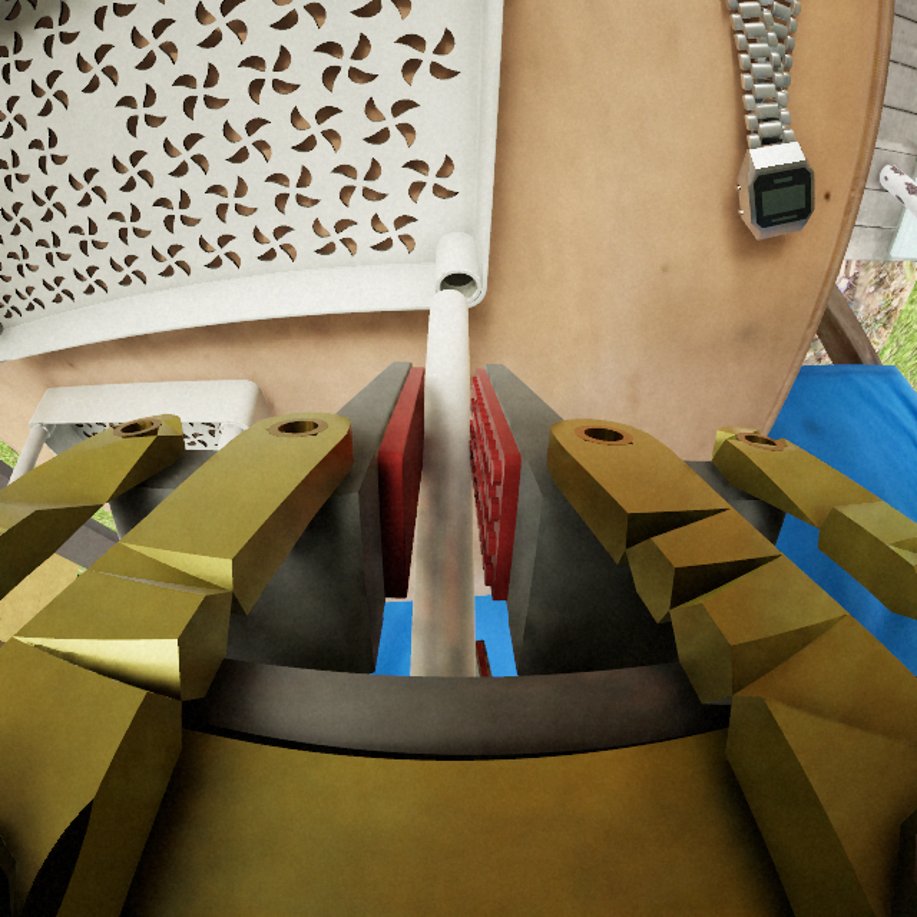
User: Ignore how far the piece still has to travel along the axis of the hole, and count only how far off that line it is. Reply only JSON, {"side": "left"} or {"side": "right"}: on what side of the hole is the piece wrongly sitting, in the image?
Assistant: {"side": "left"}
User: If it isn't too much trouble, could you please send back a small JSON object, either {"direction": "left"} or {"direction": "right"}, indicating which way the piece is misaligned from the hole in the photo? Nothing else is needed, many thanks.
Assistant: {"direction": "left"}
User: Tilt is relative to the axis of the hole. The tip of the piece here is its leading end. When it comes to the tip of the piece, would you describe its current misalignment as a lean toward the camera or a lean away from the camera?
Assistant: Away
